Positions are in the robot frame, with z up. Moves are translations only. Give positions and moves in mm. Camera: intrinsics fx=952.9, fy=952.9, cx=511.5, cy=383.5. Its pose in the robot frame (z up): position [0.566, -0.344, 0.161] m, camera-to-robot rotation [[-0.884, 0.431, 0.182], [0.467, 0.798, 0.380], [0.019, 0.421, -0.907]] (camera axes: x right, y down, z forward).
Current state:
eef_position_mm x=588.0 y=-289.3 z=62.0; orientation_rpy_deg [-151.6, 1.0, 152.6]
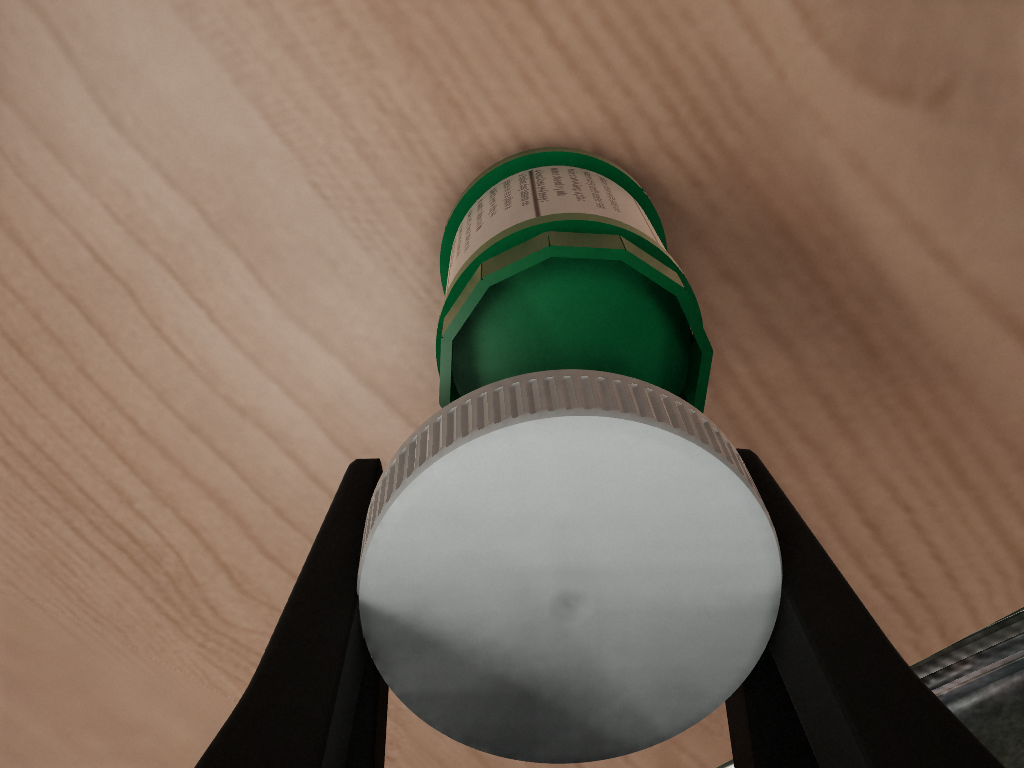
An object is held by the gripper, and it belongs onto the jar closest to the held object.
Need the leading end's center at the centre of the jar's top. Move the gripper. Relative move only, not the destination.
x=-6.0 y=-4.6 z=-28.1

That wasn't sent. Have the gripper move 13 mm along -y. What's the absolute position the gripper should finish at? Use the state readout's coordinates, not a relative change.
x=588.0 y=-302.3 z=62.0
